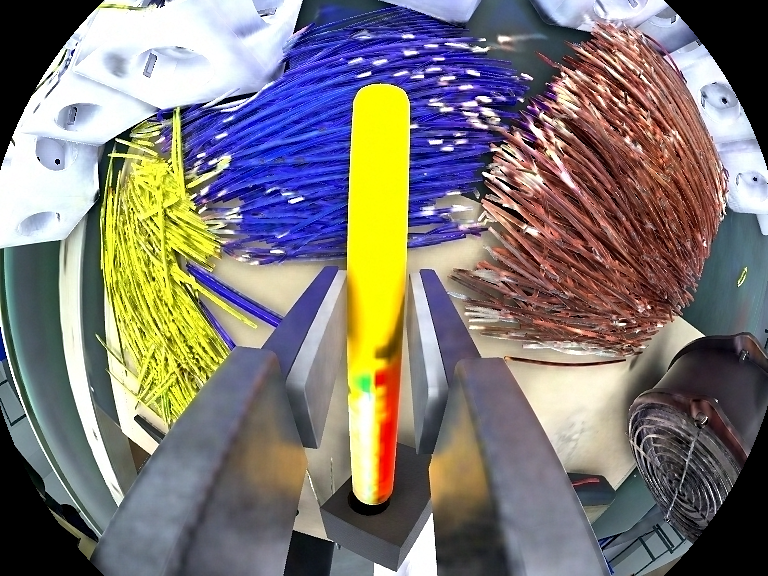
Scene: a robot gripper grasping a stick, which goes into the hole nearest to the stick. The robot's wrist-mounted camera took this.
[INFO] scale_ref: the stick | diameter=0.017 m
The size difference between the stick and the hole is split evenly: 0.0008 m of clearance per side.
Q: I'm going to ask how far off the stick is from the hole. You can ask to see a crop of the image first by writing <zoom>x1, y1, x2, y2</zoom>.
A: <zoom>300, 370, 460, 530</zoom>
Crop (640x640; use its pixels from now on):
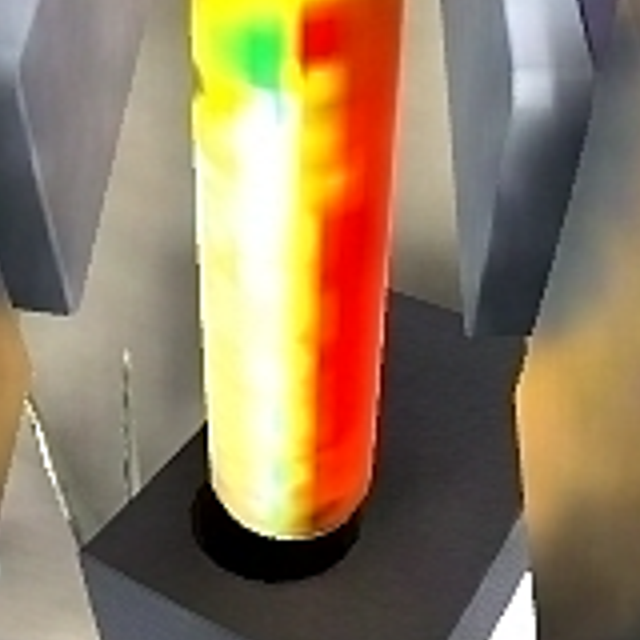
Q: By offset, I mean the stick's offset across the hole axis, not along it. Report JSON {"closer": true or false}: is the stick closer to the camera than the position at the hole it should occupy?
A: {"closer": false}
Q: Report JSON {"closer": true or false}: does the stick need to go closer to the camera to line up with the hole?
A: {"closer": true}
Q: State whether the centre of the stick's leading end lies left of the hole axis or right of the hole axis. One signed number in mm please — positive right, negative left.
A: 2
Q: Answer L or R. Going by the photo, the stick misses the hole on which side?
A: R
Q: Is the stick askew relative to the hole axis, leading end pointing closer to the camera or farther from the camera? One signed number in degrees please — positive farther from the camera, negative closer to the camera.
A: -1
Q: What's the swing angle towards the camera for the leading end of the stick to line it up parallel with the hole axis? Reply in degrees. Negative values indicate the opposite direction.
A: -1
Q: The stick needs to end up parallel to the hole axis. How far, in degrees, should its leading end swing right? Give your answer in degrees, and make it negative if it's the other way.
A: 1
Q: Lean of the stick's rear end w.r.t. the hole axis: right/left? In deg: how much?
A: right, 1°
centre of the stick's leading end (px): x=290, y=487
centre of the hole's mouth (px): x=275, y=516
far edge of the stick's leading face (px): x=289, y=434
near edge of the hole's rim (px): x=276, y=583
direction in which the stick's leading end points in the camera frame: [-0.03, 0.98, 0.18]
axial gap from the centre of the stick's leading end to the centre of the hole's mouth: 3 mm
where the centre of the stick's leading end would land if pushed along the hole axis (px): x=290, y=501
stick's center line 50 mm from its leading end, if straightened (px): x=288, y=136
